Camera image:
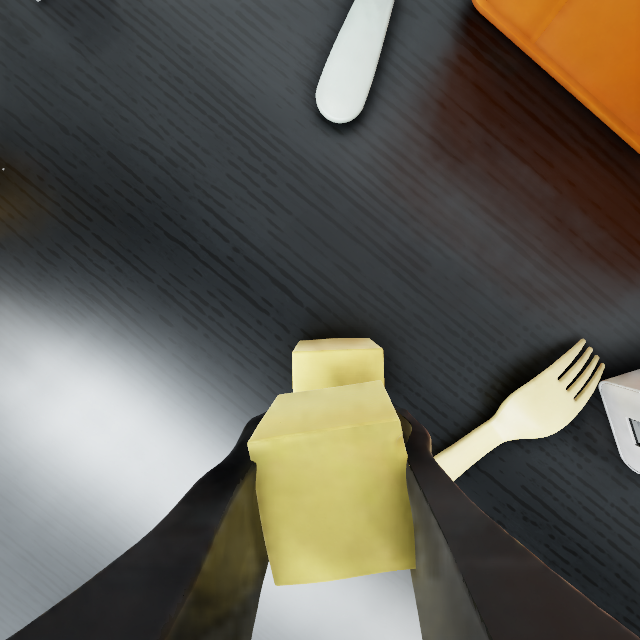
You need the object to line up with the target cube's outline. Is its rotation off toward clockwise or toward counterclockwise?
It's off toward counterclockwise.
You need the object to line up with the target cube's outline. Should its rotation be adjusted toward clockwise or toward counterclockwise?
It should be adjusted toward clockwise.
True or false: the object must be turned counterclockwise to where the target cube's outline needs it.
False
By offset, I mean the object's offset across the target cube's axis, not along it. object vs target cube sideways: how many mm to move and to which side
0.8 mm, right
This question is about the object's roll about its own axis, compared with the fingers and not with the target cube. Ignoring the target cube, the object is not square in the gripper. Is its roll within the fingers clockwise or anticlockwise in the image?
Anticlockwise
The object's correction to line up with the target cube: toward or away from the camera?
Toward
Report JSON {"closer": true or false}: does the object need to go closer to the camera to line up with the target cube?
{"closer": true}
